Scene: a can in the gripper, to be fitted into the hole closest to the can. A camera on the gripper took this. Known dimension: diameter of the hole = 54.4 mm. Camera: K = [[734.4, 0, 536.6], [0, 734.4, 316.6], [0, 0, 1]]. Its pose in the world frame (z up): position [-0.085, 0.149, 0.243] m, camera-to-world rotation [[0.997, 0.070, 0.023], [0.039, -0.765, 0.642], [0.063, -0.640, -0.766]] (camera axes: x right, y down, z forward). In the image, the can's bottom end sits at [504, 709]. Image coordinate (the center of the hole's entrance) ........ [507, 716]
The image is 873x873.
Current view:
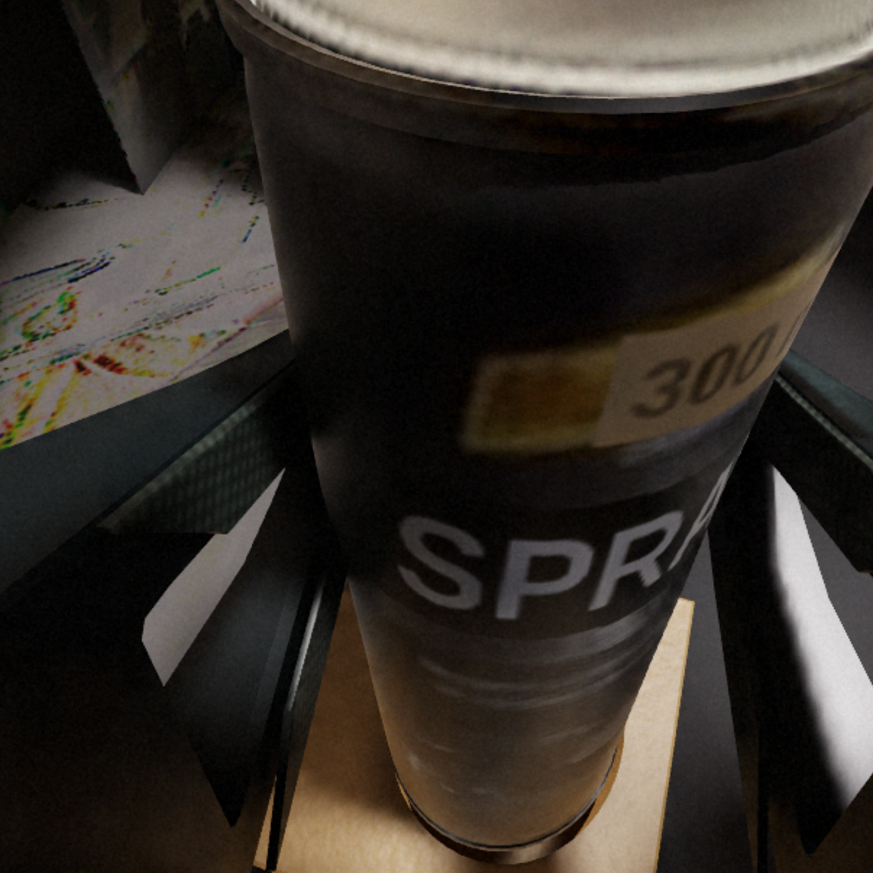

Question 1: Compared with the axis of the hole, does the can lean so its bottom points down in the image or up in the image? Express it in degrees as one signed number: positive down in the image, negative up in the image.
+6

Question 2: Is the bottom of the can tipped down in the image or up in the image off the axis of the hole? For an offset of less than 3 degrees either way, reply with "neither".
Down

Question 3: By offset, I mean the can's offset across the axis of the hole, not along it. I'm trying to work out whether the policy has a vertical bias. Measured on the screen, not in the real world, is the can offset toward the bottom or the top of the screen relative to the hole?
Top

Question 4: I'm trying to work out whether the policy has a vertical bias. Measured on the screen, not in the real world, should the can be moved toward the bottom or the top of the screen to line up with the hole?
Bottom

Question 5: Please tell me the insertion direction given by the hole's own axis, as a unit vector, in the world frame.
[0.00, 0.00, -1.00]

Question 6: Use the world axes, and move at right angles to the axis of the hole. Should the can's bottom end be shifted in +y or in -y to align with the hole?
-y

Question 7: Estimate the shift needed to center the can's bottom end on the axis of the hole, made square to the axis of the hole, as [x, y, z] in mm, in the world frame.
[0.8, -0.8, 0.0]
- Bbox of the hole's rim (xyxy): [389, 596, 624, 863]
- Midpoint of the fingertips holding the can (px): [540, 350]
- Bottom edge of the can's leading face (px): [501, 852]
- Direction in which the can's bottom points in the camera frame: [-0.07, 0.72, 0.69]

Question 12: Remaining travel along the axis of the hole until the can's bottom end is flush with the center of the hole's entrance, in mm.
Can't tell exactly from nearly end-on: about 0 to 16 mm. A look from the side would help.
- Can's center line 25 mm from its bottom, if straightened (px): [508, 680]
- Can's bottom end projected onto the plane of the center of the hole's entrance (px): [504, 712]
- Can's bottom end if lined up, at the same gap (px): [508, 713]
